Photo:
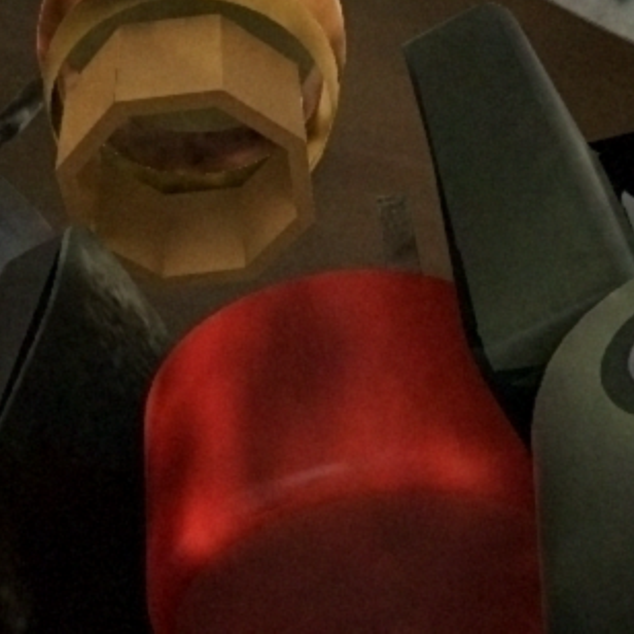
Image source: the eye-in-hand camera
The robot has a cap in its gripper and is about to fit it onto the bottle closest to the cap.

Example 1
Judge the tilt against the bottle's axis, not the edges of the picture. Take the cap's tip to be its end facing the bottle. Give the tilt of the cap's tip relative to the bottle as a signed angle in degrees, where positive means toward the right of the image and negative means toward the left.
-2°
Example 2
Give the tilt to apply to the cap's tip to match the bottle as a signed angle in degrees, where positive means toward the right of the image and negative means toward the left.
+2°
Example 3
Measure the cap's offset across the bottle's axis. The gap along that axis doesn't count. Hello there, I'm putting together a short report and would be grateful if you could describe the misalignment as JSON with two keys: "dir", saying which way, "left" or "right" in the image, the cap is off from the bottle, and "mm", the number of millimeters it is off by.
{"dir": "right", "mm": 9.8}
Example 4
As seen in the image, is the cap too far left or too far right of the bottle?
Too far right
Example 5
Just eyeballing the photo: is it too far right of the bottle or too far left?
It's too far right.
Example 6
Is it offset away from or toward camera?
Toward
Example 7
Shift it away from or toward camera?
Away
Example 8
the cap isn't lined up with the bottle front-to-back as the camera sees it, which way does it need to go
back, away from the camera
